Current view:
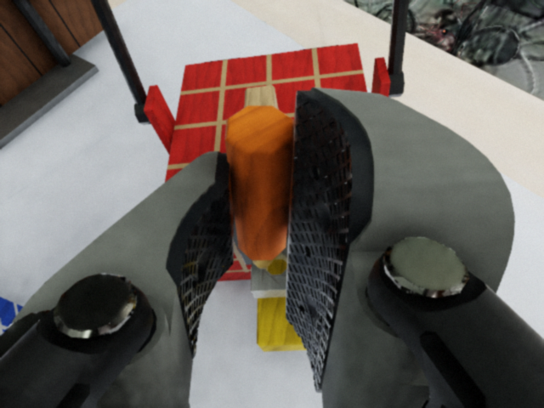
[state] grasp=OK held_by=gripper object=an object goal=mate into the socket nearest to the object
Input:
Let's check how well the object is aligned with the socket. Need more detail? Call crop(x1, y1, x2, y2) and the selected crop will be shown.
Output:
crop(210, 210, 320, 320)
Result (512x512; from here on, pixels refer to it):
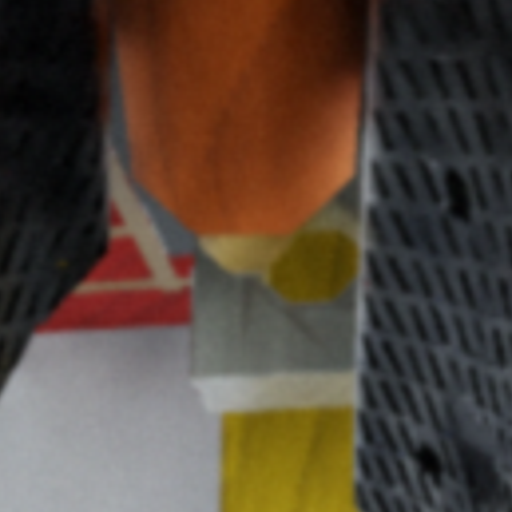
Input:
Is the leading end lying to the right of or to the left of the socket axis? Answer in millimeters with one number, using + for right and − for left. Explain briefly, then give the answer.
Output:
Leading end at (245, 254), socket at (308, 245)
Gap along the axis ≈ 0.6 mm
Pushed straight in, it lands at (247, 258)
Its miss has a component of 62.0 px left
Scale that way ≈ 14.84 px/mm
Offset = 62.0 / 14.84 = 4.2 mm
So: -4.2
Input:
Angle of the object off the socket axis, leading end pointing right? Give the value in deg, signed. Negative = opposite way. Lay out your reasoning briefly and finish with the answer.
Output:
Leading end at (245, 254)
20 mm back along its center line: (242, 103)
If it were straight, that would be at (188, 120)
The difference has a component of 57.2 px right
At about 17.3 px/mm, that's 57.2 / 17.3 = 3.3 mm
Its top leans asin(3.3 / 20) = 9° that way, so its leading end points left
So: -9
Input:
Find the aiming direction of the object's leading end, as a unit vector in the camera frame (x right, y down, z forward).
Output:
[-0.01, 0.57, 0.82]
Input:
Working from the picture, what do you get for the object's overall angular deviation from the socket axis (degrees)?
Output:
10
